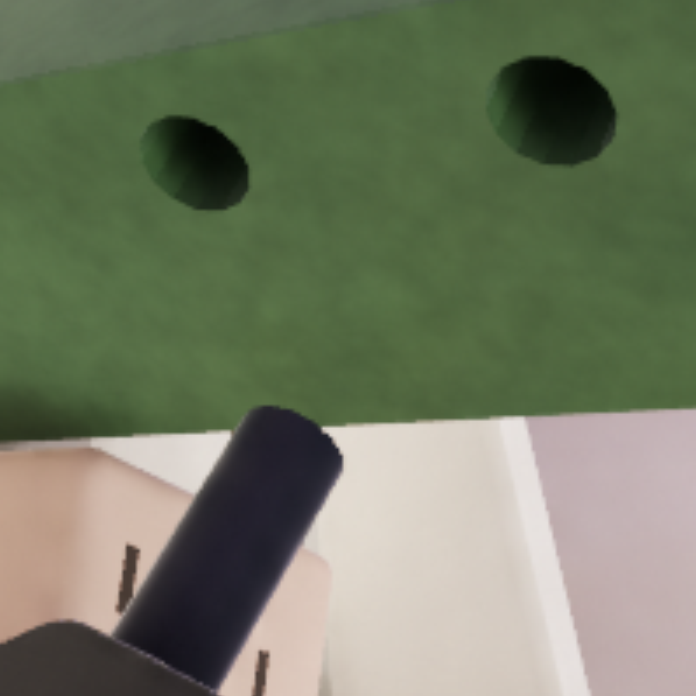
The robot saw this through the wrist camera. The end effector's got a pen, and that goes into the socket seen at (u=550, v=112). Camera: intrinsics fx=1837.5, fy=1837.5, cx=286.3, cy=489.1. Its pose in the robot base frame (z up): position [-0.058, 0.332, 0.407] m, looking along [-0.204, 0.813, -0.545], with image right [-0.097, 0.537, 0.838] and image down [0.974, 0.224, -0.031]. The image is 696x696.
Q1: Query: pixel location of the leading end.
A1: [292, 444]
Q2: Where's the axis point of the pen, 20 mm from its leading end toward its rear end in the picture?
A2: [187, 624]
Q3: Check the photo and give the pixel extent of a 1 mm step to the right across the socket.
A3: 11.7
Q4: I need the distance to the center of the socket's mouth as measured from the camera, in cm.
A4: 16.2 cm
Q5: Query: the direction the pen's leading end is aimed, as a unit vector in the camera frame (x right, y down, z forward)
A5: [0.43, -0.75, 0.50]
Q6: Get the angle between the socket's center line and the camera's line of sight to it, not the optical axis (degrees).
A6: 40°
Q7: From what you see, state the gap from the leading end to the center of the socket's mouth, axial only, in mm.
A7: 26.7 mm
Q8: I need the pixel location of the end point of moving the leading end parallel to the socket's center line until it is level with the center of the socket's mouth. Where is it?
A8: [390, 245]
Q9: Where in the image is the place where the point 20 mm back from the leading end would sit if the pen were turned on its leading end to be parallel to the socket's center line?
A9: [205, 621]
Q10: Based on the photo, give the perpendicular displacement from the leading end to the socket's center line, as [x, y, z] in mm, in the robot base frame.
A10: [-6.0, -10.4, 21.1]
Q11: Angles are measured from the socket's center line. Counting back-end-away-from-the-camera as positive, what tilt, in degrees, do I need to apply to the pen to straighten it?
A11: -5 degrees
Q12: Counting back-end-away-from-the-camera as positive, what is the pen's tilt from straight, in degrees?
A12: 5 degrees
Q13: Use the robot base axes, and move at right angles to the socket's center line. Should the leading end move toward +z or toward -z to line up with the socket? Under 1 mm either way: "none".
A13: +z
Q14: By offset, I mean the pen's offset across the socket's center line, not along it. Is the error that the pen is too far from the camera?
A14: Yes
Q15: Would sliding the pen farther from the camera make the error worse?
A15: Yes
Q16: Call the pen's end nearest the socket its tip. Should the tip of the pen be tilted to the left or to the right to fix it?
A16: The tip should be tilted to the left.
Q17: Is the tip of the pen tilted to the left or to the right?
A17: The tip is tilted to the right.
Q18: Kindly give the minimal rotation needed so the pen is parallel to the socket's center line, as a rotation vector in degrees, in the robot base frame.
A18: [-3, -6, -2]
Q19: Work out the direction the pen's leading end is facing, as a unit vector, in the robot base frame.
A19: [-0.87, 0.47, 0.11]
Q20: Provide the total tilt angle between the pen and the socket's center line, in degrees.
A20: 7°
